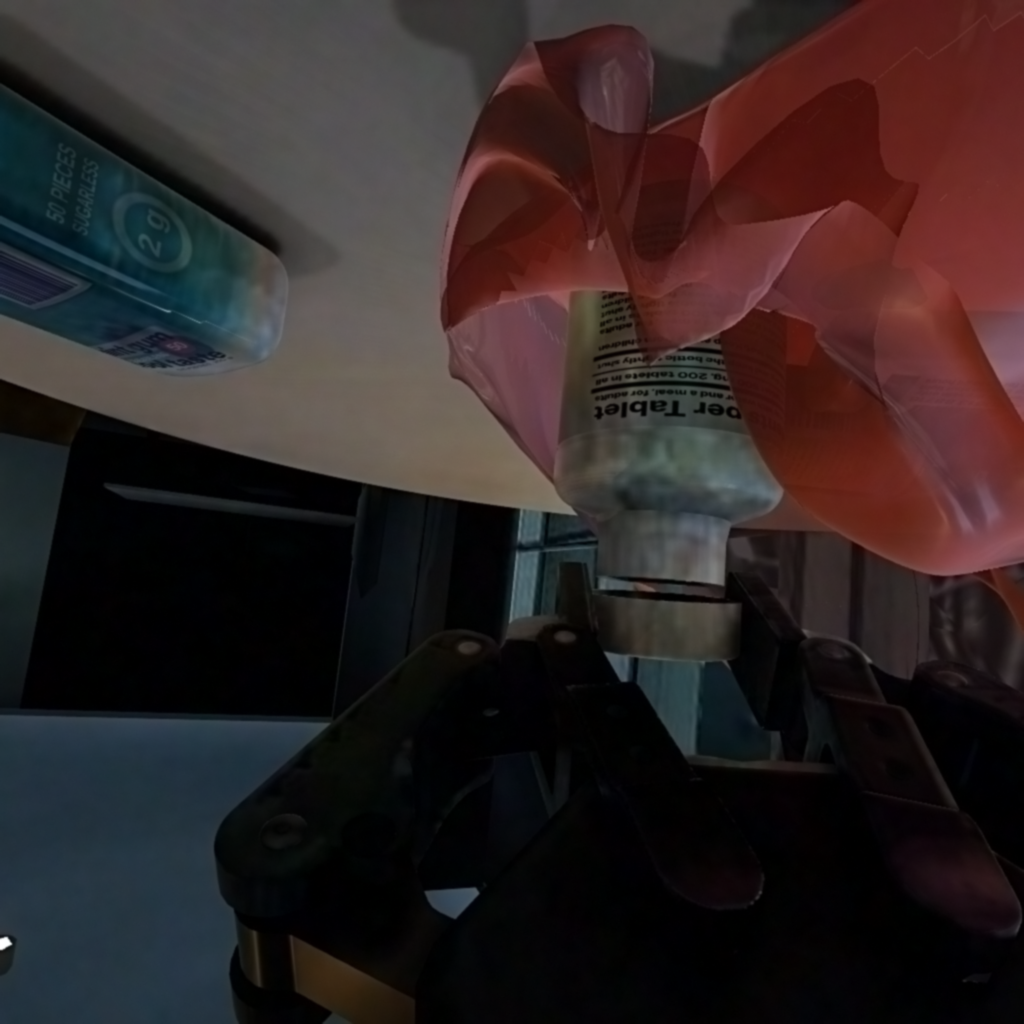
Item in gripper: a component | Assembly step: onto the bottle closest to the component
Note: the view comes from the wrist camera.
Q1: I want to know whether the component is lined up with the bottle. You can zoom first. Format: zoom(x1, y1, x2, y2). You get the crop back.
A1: zoom(570, 470, 810, 710)
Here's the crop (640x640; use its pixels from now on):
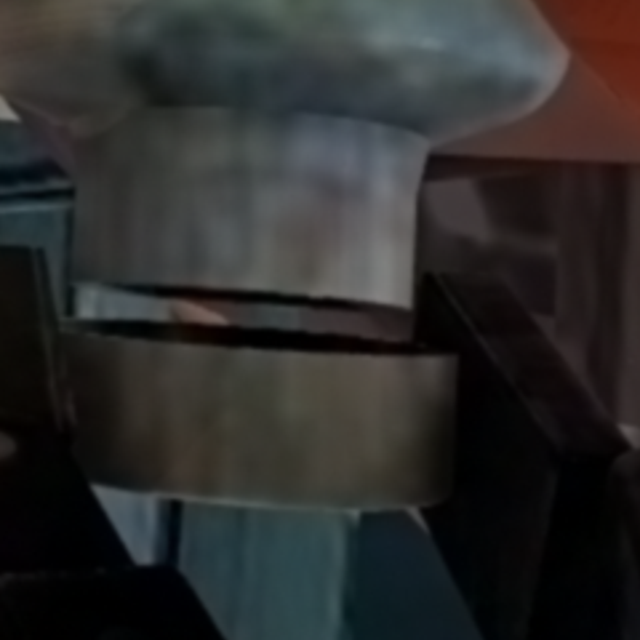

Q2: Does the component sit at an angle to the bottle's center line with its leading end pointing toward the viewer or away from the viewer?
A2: Toward

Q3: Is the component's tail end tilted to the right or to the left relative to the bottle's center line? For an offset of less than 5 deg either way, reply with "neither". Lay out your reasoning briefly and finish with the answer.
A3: Leading end at [236, 335]
10 mm back along its center line: [231, 443]
If it were straight, that would be at [230, 443]
The difference has a component of 1.3 px to the right
At about 11.06 px/mm, that's 1.3 / 11.06 = 0.1 mm
Its tail end leans asin(0.1 / 10) = 1° that way, so its leading end points to the left
=> neither
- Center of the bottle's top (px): [236, 297]
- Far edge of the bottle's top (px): [236, 305]
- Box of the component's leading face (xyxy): [25, 317, 458, 356]
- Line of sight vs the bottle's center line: 87 deg
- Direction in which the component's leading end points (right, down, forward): [0.06, -1.00, 0.06]
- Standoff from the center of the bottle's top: 3.4 mm
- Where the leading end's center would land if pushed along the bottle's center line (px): [238, 298]
